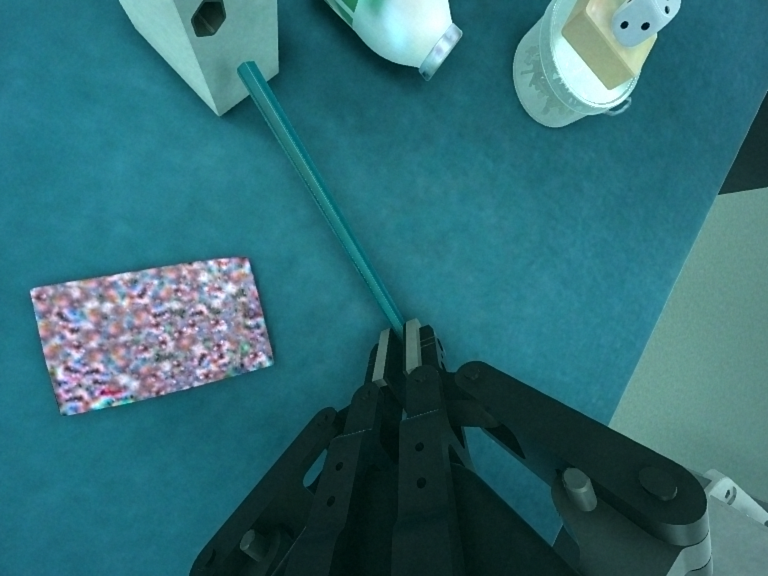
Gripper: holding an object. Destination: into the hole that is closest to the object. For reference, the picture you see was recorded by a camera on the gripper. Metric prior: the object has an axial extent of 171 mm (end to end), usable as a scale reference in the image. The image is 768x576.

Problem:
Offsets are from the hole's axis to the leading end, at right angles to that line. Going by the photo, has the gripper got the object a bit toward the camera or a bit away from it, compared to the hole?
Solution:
A bit away from the camera, 10 mm.

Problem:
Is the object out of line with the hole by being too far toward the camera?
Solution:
No

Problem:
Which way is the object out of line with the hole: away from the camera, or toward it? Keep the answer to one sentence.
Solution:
It is out of line away from the camera.

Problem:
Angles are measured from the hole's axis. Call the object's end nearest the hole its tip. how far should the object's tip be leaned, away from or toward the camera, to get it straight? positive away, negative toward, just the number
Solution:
+6°

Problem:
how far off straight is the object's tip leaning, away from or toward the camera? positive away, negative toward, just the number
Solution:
-6°

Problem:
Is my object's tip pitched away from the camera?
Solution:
No.

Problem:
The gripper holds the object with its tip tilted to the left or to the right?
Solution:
The tip is tilted to the right.

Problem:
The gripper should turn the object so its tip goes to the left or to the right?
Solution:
So the tip goes to the left.

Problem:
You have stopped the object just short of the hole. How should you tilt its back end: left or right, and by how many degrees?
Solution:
Right, 13°
